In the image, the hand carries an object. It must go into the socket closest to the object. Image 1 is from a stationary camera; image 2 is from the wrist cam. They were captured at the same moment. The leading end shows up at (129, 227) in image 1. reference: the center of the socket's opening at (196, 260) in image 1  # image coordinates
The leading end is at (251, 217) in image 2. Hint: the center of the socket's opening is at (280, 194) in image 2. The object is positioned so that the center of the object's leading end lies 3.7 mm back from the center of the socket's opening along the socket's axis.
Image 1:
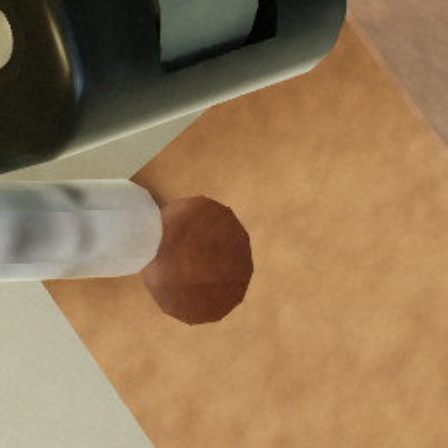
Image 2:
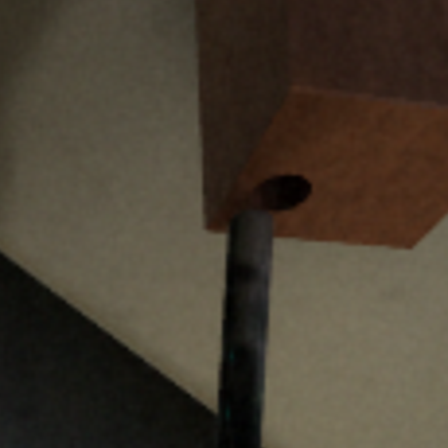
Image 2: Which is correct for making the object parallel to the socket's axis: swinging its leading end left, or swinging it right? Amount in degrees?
6 degrees left
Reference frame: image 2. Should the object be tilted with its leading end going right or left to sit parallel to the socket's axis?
left
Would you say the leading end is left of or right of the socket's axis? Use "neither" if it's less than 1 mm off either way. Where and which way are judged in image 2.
left
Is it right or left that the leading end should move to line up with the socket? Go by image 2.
right
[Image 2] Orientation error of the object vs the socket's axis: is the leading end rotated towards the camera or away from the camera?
towards
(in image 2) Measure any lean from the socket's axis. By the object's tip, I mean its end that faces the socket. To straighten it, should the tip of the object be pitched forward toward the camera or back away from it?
The tip should be pitched back away from the camera.
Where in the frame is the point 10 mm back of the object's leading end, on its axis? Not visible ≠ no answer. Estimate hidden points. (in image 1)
(61, 230)
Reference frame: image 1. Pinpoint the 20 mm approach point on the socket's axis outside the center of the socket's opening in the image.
(84, 265)
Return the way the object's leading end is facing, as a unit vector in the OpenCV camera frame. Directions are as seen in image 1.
[0.54, -0.01, 0.84]
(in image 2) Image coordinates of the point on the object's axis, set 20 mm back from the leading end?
(245, 328)
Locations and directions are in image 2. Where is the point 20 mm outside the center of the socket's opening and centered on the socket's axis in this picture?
(285, 302)
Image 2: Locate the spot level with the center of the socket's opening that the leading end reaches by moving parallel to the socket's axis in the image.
(250, 197)
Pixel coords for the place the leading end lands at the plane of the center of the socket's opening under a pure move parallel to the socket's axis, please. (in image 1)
(149, 226)
